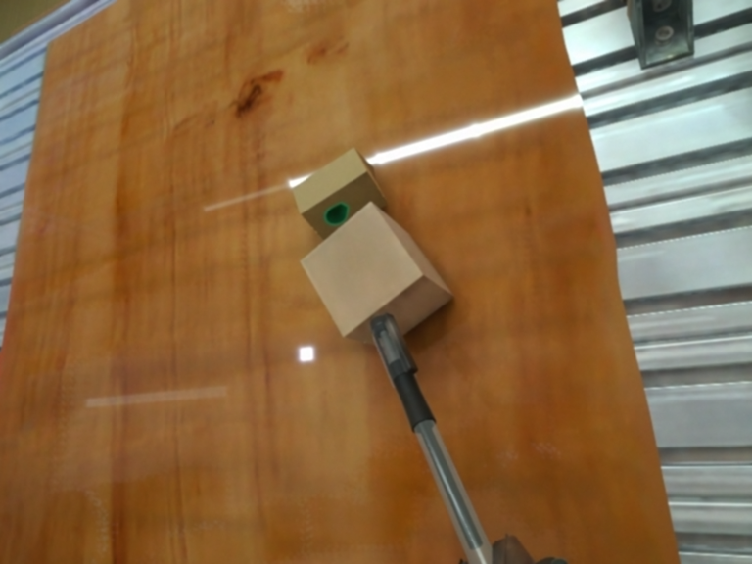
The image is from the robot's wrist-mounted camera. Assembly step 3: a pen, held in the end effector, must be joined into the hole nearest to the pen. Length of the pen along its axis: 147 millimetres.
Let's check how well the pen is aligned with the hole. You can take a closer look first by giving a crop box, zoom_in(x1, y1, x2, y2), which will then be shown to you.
zoom_in(250, 160, 550, 460)
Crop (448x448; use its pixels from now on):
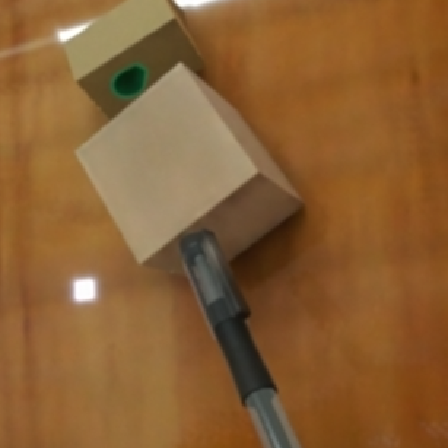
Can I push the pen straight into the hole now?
No. Tilt the pen's tail end 2° farther from the camera, pivoting on its leading end. Then slide it straight in.
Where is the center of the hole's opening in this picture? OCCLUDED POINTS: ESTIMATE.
[130, 81]
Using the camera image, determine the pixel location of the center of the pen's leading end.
[194, 240]
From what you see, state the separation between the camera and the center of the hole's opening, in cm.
32.5 cm
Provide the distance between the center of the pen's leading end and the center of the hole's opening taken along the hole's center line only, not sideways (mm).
102 mm
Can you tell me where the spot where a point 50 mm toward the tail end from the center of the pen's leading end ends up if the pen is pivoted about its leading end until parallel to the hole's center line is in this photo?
[241, 355]
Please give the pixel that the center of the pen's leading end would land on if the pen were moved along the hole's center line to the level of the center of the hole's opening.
[130, 81]
